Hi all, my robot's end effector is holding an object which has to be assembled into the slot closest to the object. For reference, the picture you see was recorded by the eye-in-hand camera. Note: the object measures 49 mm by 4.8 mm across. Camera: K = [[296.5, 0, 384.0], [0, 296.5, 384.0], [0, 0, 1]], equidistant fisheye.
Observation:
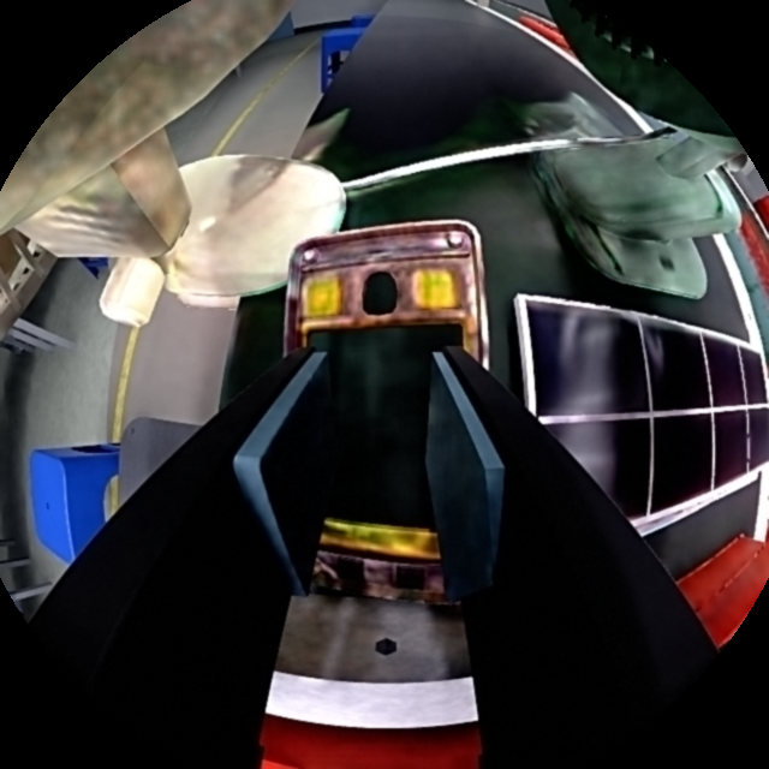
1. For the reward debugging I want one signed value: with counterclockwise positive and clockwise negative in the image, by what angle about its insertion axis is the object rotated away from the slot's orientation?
-12.9°
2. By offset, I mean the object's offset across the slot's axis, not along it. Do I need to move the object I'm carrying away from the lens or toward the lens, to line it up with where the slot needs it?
I need to move it away from the lens.
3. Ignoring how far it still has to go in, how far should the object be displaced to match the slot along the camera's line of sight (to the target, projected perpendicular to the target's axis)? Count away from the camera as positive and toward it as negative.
+3.0 mm
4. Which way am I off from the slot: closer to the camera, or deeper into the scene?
Closer to the camera.
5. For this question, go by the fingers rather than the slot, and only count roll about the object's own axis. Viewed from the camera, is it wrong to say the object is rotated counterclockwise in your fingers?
Yes
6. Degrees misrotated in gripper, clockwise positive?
+13.0°
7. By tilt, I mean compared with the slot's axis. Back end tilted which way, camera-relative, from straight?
Away from the camera.
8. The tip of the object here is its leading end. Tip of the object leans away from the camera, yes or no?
No
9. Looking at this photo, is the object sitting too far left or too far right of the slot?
It's sitting too far left.
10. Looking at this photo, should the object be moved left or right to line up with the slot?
It should be moved right.
